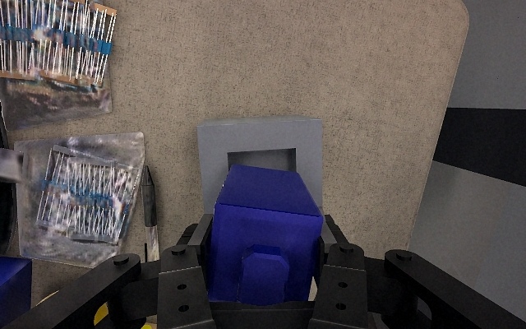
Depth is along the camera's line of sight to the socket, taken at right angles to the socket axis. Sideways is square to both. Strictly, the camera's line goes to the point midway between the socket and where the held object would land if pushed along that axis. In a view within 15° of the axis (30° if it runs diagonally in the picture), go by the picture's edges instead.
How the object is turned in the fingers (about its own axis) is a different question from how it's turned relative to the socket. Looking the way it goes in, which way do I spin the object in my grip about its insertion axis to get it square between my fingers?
Counterclockwise
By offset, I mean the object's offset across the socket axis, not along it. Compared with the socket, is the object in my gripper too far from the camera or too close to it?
It's too far from the camera.
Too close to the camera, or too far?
Too far.
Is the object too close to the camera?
No.
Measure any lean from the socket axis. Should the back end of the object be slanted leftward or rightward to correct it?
It should be slanted rightward.
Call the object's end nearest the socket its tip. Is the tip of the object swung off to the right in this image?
Yes.
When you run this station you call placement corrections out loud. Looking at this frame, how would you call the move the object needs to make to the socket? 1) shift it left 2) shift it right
2
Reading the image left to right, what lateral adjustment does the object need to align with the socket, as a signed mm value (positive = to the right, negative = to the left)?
+5.9 mm
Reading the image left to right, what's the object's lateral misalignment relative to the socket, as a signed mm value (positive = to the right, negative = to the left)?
-5.9 mm
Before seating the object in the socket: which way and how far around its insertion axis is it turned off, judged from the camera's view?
clockwise 10.8°
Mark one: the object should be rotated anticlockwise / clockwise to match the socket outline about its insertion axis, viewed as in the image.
anticlockwise
